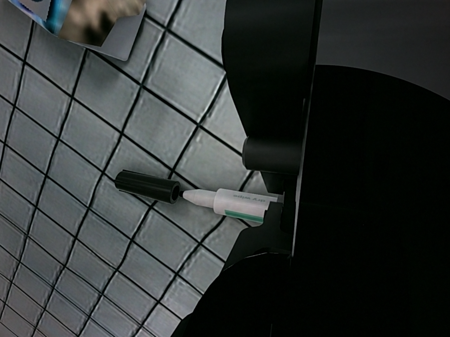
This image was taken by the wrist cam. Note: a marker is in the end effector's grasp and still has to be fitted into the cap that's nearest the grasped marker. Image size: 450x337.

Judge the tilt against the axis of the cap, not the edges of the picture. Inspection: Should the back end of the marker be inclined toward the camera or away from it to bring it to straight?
The back end should be inclined 10° away from the camera.
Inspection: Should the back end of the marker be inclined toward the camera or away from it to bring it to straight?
The back end should be inclined 10° away from the camera.
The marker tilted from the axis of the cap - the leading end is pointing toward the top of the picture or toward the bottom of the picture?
down
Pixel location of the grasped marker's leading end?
(180,193)
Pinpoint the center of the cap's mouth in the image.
(175,192)
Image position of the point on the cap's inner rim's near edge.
(172,192)
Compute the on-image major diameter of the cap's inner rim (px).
16 px
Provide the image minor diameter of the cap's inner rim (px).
6 px
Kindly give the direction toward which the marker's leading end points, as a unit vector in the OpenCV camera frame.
[-0.93, -0.12, 0.36]
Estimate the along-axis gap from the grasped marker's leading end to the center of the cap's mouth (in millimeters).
4 mm
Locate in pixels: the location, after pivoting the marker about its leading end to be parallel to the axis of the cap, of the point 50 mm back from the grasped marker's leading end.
(255,211)
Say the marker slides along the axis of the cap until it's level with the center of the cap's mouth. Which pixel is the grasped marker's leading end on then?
(175,192)
